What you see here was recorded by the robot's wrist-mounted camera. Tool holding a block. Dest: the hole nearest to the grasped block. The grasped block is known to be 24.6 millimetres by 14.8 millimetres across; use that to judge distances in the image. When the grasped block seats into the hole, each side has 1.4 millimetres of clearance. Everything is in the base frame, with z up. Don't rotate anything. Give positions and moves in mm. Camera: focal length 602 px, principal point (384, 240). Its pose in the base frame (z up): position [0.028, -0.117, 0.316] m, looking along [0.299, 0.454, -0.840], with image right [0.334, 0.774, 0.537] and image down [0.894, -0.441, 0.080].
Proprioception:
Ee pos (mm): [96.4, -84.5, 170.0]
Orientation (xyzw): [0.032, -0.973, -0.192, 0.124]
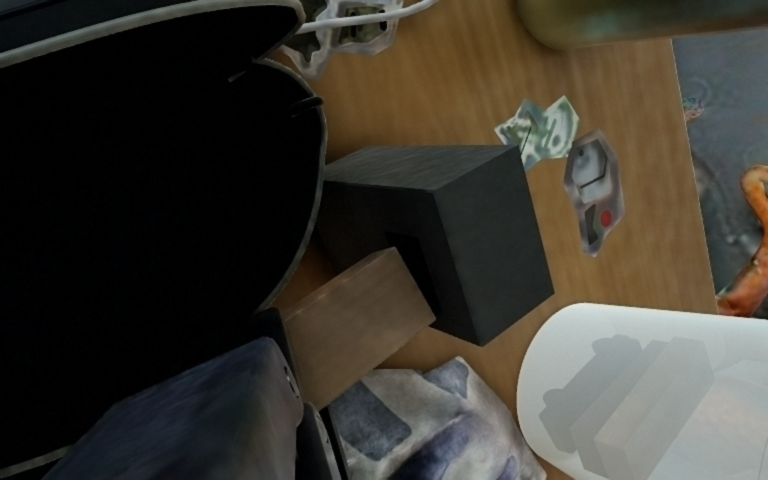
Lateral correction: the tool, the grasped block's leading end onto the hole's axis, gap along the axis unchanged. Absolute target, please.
[97.0, -84.5, 165.5]

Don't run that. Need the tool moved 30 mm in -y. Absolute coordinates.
[96.4, -114.5, 170.0]
